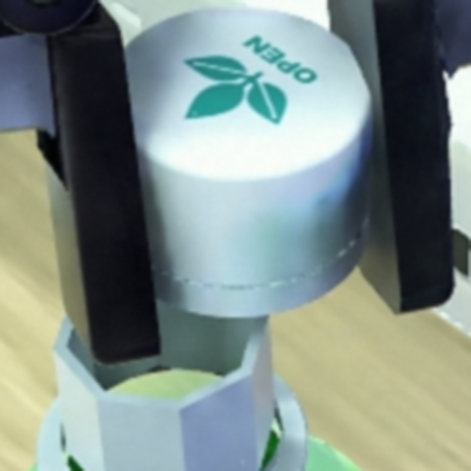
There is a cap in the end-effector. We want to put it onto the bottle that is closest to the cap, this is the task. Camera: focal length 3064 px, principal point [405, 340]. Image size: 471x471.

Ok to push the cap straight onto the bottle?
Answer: Not yet. Tilt the cap's top 3° left and 2° to the near side, pivoting on its bottom. Shift the cap 9.6 mm left and 8.5 mm to the near side. Then push it straight on.
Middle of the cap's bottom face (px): [238, 228]
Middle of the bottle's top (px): [161, 331]
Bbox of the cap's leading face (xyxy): [109, 143, 368, 318]
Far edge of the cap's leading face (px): [229, 143]
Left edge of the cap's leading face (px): [106, 234]
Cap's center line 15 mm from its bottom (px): [238, 127]
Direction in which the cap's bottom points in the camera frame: [-0.04, 0.72, 0.70]
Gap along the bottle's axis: 6.7 mm
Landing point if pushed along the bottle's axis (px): [241, 270]
